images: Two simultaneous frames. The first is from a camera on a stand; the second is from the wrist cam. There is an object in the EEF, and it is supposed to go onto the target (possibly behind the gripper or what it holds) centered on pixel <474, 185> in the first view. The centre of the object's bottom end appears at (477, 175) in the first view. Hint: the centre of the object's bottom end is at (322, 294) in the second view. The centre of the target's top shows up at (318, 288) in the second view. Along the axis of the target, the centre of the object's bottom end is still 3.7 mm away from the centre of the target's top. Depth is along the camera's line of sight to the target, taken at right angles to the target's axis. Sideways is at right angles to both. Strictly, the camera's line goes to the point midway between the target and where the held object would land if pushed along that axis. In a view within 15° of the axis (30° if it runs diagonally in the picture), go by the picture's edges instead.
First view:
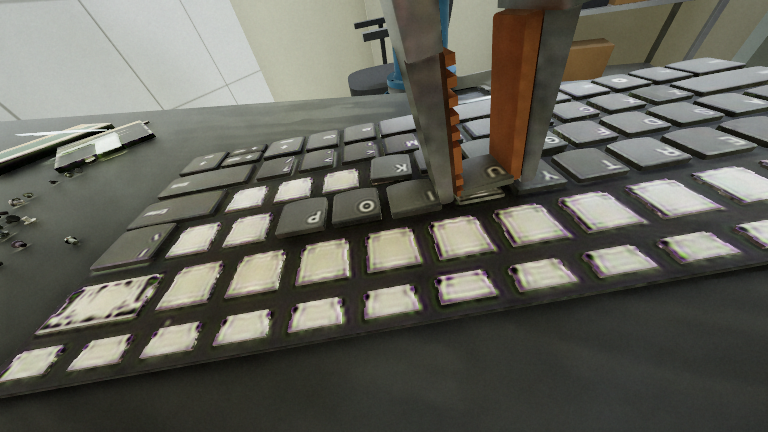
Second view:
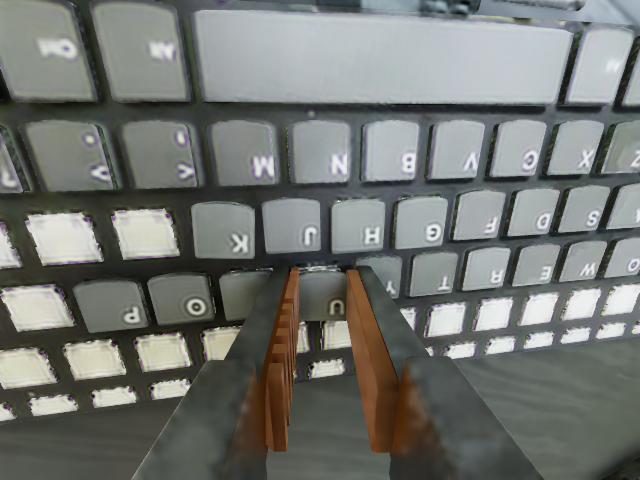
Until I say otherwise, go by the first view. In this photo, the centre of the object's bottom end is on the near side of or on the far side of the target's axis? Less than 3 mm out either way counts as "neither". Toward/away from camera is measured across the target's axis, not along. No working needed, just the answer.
neither
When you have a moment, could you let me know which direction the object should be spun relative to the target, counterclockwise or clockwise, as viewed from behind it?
Counterclockwise
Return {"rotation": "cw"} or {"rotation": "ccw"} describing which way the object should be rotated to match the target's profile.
{"rotation": "ccw"}
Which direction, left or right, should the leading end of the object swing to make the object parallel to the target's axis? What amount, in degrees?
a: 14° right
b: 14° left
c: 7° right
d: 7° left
d
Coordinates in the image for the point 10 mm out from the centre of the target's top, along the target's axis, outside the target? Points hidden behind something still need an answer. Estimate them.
(477, 158)
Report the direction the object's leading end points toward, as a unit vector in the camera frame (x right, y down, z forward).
[0.28, 0.70, 0.66]
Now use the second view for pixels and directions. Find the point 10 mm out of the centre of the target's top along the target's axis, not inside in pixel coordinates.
(323, 306)
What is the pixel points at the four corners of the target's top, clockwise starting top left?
(294, 270), (341, 266), (340, 304), (297, 309)
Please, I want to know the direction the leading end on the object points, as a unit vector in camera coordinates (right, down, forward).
[-0.01, -0.30, 0.95]
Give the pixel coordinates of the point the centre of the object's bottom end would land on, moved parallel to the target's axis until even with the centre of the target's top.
(320, 288)
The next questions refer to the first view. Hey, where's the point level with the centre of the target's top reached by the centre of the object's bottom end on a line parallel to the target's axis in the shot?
(476, 185)
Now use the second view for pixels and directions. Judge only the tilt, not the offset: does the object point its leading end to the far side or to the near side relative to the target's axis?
far side
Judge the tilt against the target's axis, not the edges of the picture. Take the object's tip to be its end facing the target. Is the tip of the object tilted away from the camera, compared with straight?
Yes
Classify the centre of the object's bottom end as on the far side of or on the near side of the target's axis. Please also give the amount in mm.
far side, 0.2 mm
